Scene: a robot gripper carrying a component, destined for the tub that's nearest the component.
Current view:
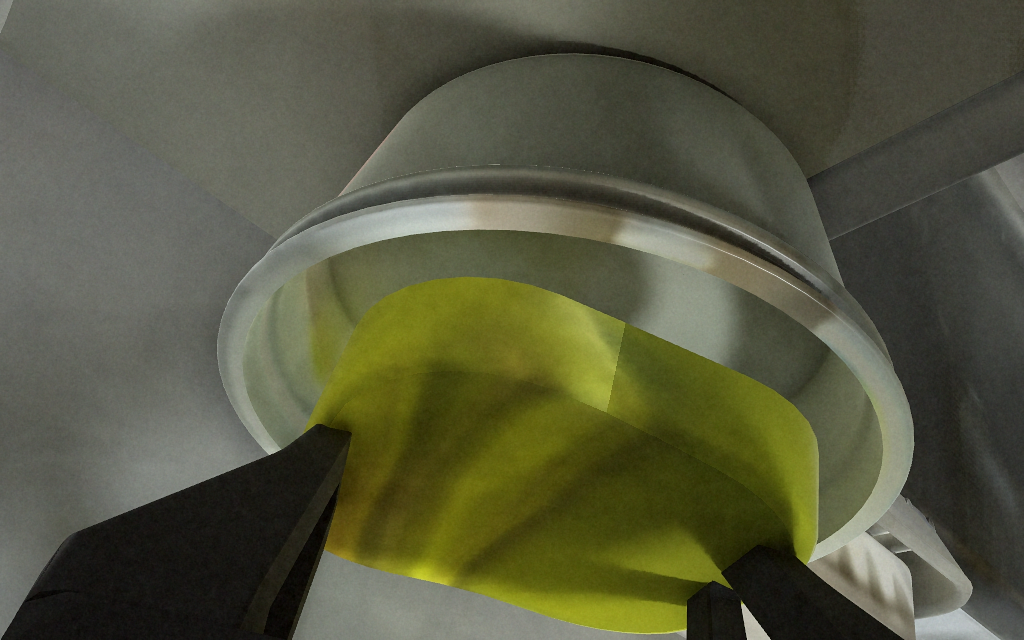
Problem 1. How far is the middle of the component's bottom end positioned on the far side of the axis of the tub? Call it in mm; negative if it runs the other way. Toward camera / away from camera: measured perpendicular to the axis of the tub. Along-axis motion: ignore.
-6.1

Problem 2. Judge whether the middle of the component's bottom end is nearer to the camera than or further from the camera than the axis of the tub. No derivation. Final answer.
Nearer

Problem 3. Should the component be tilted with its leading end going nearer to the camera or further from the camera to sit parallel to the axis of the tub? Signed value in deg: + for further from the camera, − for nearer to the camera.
-1

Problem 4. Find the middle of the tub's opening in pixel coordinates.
[550, 445]

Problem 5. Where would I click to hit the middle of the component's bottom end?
[548, 439]

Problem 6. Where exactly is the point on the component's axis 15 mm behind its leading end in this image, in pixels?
[536, 512]

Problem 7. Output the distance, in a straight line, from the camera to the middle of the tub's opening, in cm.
18.0 cm

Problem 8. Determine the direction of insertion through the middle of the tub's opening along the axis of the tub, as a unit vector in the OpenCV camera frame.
[0.16, -0.78, 0.61]

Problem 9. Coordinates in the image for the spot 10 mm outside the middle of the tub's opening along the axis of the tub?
[543, 492]

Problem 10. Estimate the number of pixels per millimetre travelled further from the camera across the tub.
2.6

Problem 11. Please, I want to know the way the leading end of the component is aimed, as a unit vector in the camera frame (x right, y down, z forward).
[0.17, -0.77, 0.62]

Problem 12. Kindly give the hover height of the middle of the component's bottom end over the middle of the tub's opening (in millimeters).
2.4

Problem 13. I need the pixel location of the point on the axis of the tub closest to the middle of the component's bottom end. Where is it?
[549, 456]
